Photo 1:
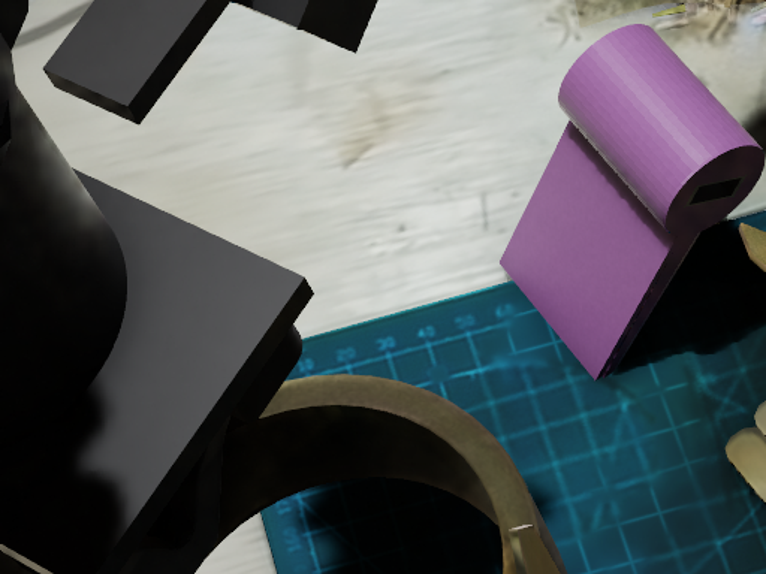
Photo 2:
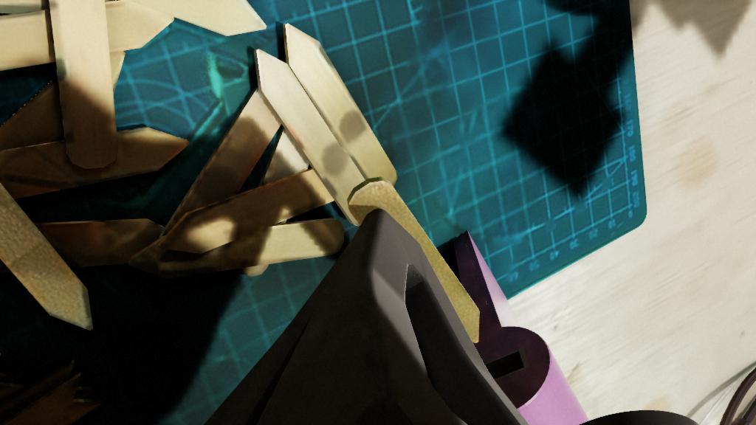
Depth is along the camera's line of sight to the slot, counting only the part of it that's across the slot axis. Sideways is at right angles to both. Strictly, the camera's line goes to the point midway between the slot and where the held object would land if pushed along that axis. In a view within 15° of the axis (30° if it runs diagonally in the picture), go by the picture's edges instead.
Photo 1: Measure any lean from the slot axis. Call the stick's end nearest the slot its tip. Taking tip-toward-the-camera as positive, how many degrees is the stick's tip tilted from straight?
-3 degrees
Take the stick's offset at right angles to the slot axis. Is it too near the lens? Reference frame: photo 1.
No
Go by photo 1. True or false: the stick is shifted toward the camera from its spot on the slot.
False
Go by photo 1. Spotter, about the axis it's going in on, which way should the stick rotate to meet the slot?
Clockwise
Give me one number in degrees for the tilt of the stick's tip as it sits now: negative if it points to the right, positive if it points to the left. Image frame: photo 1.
+6°
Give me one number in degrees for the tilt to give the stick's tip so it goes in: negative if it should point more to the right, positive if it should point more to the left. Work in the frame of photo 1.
-6°
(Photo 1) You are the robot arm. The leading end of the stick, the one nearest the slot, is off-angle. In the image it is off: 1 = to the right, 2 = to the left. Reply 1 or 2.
2
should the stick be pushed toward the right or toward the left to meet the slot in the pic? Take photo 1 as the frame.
toward the right
